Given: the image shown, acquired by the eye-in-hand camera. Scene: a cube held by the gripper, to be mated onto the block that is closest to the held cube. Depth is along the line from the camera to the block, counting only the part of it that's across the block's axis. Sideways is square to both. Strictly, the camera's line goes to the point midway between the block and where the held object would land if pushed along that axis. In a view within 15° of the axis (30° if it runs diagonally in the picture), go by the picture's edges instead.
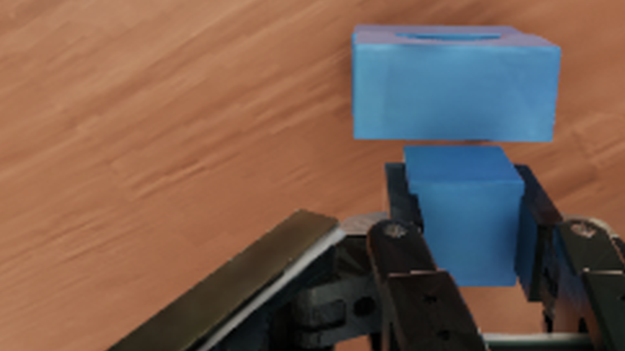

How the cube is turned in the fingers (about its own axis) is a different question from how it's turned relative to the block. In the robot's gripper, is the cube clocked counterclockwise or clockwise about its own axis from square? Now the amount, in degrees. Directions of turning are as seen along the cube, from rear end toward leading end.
counterclockwise, 1°
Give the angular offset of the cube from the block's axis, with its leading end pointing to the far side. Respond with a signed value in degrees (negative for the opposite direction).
-2
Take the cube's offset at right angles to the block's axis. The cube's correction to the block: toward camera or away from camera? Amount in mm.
Toward camera, 26.5 mm.
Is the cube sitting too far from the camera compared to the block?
Yes
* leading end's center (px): (449, 191)
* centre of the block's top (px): (455, 94)
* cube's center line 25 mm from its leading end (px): (463, 230)
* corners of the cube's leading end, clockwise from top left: (402, 144), (500, 144), (494, 235), (400, 236)
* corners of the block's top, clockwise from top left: (352, 42), (563, 46), (553, 143), (352, 139)
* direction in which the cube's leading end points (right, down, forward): [-0.03, -0.31, 0.95]
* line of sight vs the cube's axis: 25°
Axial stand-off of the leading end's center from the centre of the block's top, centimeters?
Unclear from nearly end-on: probably 0.00 to 1.50 cm. A side view would settle it.
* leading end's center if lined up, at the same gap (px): (457, 97)
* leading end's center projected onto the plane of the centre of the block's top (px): (447, 185)
